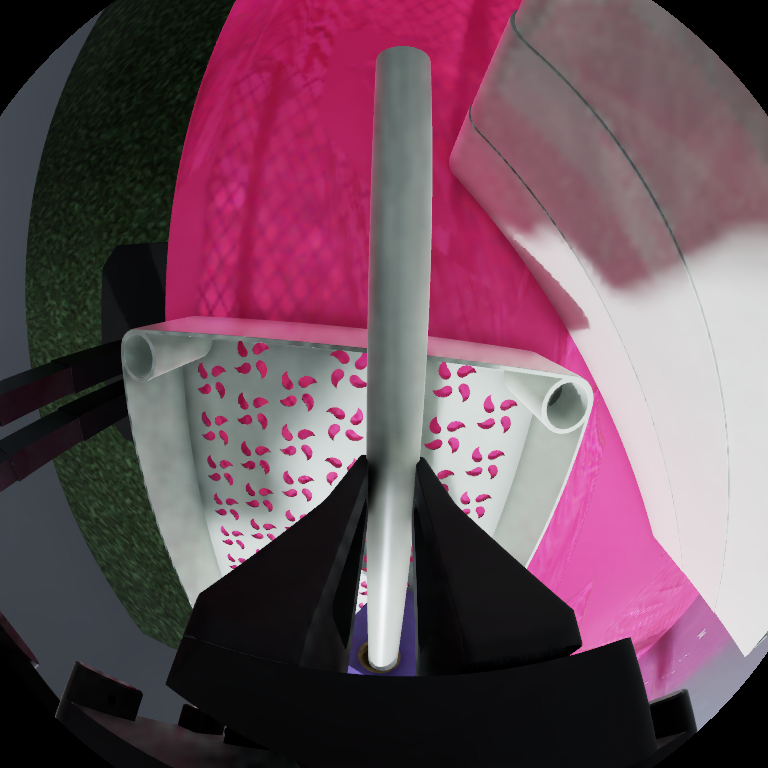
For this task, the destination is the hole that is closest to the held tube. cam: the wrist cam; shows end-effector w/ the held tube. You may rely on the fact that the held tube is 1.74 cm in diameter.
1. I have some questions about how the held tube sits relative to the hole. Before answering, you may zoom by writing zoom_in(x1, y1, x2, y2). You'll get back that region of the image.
zoom_in(350, 600, 450, 700)
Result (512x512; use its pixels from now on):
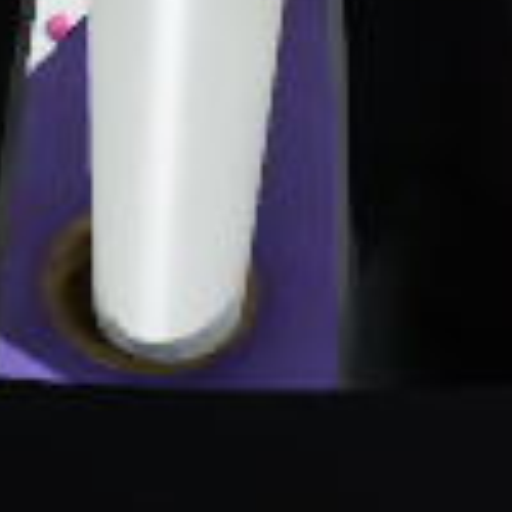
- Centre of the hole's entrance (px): (150, 285)
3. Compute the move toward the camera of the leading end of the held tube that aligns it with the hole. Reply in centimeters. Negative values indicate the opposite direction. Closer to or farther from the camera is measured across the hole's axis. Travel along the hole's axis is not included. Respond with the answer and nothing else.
-0.26
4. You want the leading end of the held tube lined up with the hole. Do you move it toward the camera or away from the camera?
Away
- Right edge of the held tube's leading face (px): (240, 314)
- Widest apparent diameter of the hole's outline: 181 px
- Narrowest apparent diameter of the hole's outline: 145 px
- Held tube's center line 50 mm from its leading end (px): (179, 106)
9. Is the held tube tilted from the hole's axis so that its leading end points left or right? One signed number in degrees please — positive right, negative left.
+5
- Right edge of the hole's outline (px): (239, 302)
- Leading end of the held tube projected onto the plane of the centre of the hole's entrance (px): (167, 306)
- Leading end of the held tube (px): (168, 302)
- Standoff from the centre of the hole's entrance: 0.13 cm
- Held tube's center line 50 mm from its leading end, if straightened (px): (219, 110)
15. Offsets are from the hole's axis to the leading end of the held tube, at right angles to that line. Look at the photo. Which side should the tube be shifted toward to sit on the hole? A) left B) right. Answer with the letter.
A
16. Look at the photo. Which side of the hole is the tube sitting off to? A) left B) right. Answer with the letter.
B
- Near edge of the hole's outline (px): (130, 357)
